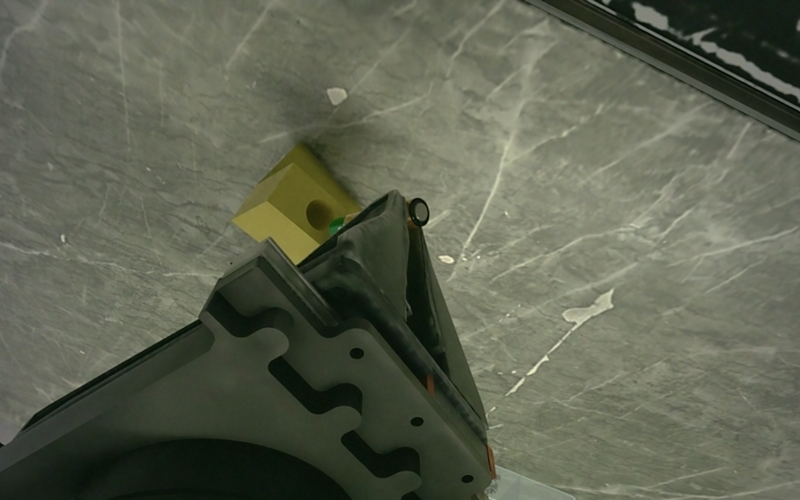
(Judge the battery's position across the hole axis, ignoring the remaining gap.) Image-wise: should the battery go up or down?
Up
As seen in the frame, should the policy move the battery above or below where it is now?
Above
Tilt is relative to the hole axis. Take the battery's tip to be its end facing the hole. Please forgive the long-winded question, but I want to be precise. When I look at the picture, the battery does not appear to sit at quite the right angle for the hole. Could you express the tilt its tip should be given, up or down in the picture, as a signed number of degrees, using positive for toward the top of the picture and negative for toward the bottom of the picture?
-5°
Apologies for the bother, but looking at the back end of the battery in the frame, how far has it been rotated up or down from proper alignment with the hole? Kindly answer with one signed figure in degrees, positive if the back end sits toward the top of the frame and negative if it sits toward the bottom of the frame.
-5°
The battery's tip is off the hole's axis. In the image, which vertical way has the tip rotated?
Up
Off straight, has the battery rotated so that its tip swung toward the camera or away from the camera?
Toward the camera
